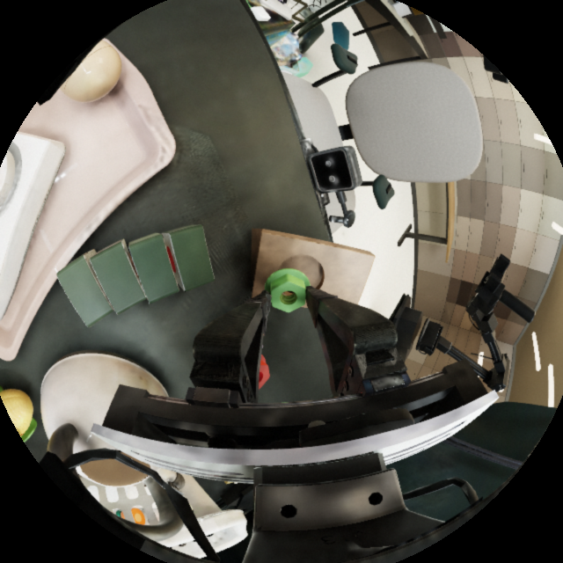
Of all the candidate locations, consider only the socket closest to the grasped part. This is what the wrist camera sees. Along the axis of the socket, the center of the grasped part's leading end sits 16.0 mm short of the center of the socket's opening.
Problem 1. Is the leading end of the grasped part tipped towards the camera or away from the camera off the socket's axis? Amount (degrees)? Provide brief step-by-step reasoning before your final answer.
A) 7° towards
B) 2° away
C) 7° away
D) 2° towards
If it were straight, the grasped part would be seen about 27° from end-on
It's seen about 34° from end-on
Its rear end leans 34 - 27 = 7° away from the camera, so its leading end points towards the camera
Answer: A

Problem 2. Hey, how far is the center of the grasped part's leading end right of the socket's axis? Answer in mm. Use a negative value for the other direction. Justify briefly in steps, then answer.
Leading end at (287, 287), socket at (300, 277)
Gap along the axis ≈ 16.0 mm
Pushed straight in, it lands at (286, 279)
Its miss has a component of 14.1 px left
Scale that way ≈ 1.21 px/mm
Offset = 14.1 / 1.21 = 11.7 mm
Answer: -11.7

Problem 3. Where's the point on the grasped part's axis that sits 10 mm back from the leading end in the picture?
(288, 295)

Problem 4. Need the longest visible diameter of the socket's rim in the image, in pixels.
48

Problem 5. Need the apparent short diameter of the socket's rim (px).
43

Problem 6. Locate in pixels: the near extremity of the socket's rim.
(297, 254)

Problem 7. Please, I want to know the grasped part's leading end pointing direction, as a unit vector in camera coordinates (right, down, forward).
[-0.04, -0.52, 0.85]

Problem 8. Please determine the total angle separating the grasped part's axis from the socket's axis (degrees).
7
